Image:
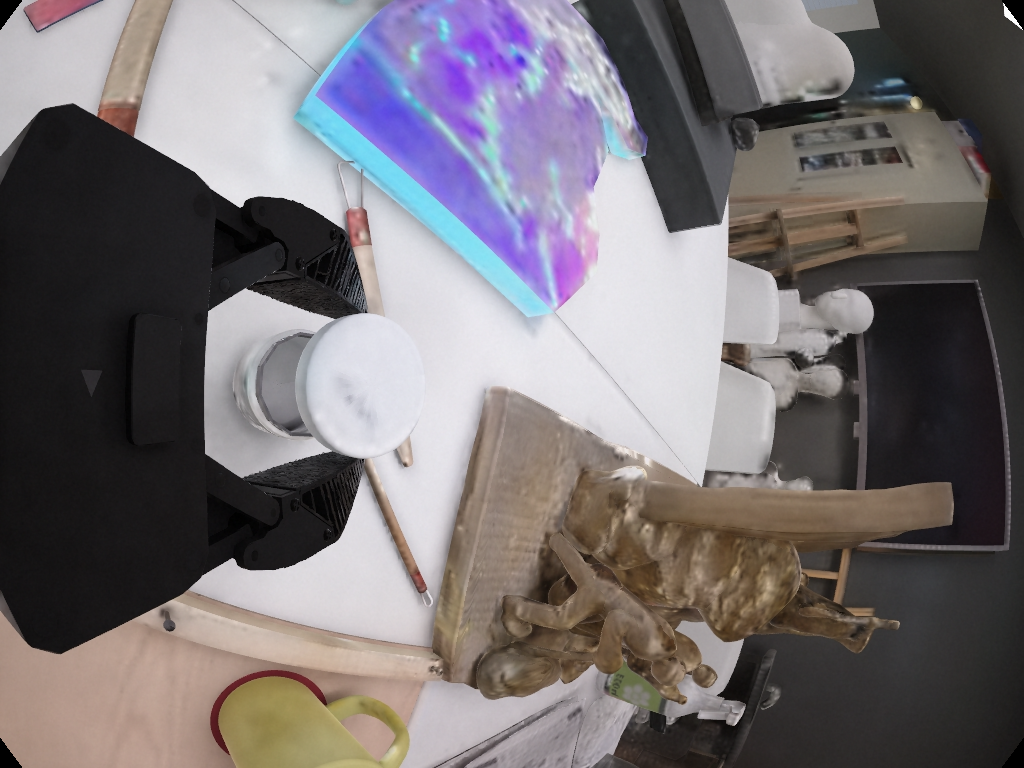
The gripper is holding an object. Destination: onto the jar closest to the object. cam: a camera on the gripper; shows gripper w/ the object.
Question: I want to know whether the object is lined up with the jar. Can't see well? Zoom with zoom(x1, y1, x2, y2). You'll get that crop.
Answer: zoom(220, 260, 450, 490)
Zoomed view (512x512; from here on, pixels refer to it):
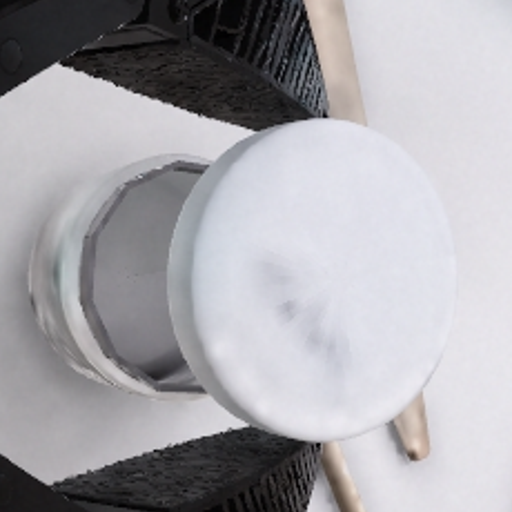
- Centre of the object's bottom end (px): (308, 280)
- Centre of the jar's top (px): (195, 278)
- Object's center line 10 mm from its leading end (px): (337, 280)
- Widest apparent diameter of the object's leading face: 313 px
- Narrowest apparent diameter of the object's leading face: 261 px
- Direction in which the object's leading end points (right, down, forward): [-0.79, -0.01, 0.62]
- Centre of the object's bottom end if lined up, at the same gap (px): (278, 277)
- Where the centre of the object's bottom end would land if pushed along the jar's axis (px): (221, 280)
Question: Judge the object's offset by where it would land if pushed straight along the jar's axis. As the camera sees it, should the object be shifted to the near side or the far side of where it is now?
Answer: the near side
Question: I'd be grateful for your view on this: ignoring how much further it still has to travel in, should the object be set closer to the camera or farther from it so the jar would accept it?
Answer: closer
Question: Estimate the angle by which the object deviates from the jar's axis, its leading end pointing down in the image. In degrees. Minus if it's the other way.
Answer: -1
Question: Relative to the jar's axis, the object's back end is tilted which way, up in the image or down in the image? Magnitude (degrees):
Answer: Down, 1°
